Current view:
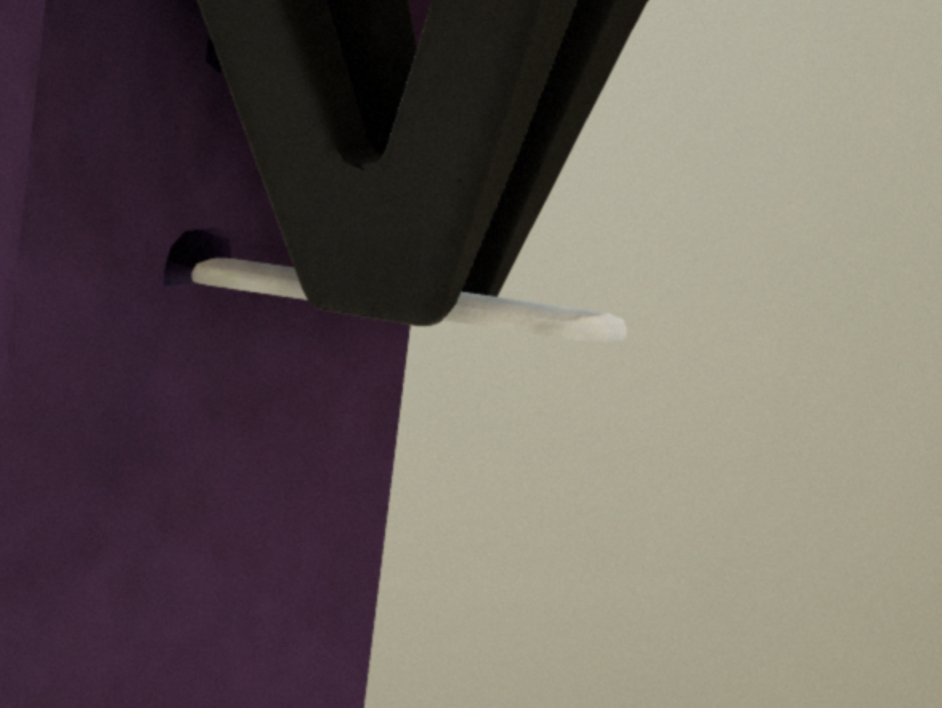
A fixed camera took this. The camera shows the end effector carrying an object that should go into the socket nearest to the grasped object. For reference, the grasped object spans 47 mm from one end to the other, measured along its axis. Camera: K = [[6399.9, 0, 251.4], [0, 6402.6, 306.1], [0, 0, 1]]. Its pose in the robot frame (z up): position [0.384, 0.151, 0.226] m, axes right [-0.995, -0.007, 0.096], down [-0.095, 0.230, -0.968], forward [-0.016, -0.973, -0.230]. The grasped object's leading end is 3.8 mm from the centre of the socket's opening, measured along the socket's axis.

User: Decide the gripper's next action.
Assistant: Tilt the object's tail end 7 degrees toward the bottom of the picture and 6 degrees toward the viewer, pivoting on its leading end. Move the object 4 mm away from the viewer. Then push it straight in.
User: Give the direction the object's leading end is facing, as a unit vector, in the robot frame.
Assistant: [0.83, -0.55, -0.08]
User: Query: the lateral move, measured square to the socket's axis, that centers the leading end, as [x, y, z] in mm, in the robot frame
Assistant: [-2.9, -3.4, -0.2]
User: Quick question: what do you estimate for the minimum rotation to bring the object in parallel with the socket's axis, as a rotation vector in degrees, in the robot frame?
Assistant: [-3, -4, -7]
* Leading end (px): (197, 267)
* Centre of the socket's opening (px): (198, 255)
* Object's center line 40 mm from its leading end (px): (557, 320)
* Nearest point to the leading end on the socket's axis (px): (228, 264)
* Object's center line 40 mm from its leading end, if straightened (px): (523, 363)
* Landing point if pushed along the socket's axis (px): (168, 258)
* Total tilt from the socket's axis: 9 degrees
